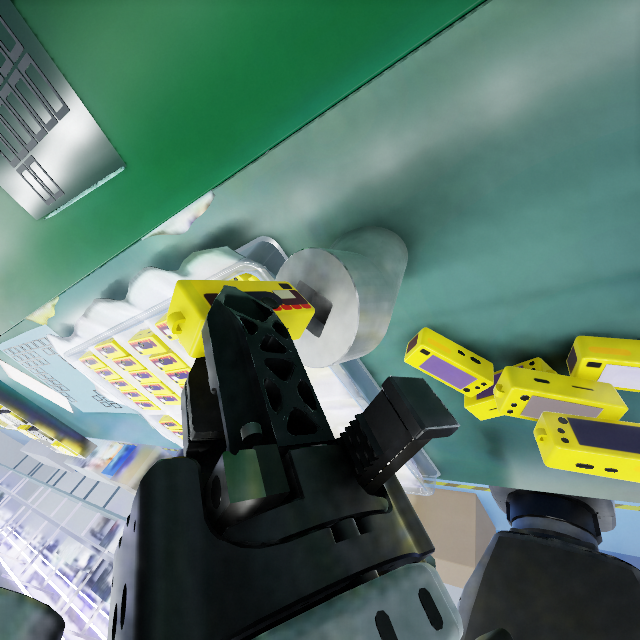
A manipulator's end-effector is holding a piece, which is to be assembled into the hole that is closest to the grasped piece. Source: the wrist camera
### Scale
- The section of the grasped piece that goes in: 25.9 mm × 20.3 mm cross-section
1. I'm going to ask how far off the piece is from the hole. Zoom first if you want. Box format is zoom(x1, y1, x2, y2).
zoom(160, 170, 400, 410)
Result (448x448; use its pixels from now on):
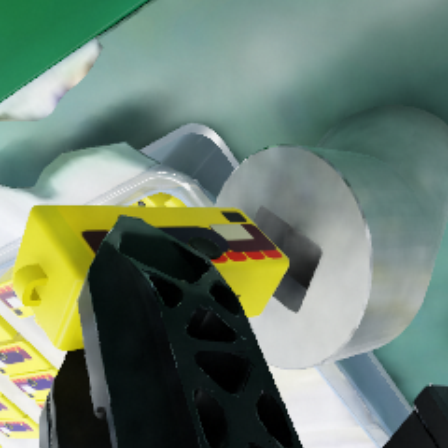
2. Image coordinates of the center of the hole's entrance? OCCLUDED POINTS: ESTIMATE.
x=278, y=259
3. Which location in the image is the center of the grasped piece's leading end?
x=251, y=261
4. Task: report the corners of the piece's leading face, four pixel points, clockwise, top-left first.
x=240, y=206, x=294, y=261, x=263, y=316, x=213, y=260
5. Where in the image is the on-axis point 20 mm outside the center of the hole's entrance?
x=224, y=263
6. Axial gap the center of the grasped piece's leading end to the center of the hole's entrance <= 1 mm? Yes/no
No
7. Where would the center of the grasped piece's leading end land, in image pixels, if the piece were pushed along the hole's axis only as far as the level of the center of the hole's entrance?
x=262, y=260
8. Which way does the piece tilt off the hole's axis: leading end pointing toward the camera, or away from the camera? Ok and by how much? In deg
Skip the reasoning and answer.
1 degree away
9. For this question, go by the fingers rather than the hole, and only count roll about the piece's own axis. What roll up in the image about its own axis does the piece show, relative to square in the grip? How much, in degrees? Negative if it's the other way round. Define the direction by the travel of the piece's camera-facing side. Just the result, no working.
0
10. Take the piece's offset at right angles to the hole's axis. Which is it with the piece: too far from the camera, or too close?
Too far from the camera, 6.5 mm.
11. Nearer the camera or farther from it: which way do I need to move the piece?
Nearer the camera.
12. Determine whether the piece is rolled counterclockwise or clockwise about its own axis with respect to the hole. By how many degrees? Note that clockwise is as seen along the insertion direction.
9 degrees clockwise
